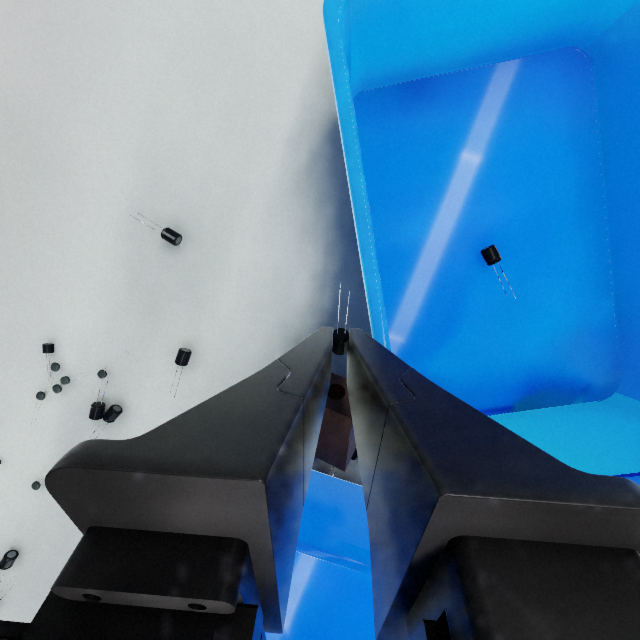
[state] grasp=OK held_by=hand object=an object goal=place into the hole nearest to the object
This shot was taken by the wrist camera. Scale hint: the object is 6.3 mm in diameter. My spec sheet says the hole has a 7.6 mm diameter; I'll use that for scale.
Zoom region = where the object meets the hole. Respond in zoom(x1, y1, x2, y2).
zoom(240, 260, 420, 440)
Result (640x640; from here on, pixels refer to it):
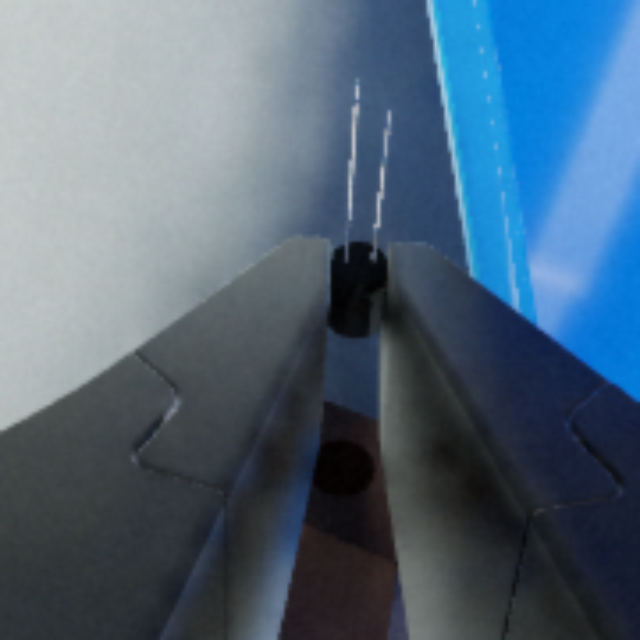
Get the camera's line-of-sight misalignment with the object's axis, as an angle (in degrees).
39 degrees
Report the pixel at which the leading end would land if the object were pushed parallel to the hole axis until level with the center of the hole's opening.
[344, 456]
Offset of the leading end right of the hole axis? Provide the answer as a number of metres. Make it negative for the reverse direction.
0.000
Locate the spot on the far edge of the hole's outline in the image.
[342, 440]
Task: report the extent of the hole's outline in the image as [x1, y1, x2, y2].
[305, 440, 375, 496]
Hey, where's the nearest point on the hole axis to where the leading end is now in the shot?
[350, 327]
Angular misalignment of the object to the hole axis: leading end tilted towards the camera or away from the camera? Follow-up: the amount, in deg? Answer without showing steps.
away, 6 degrees
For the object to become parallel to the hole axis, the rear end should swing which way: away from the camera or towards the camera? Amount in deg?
away, 6 degrees
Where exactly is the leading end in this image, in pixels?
[354, 316]
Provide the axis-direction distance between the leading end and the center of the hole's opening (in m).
0.022 m
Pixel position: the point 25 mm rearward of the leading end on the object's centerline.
[372, 125]
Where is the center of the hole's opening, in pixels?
[340, 467]
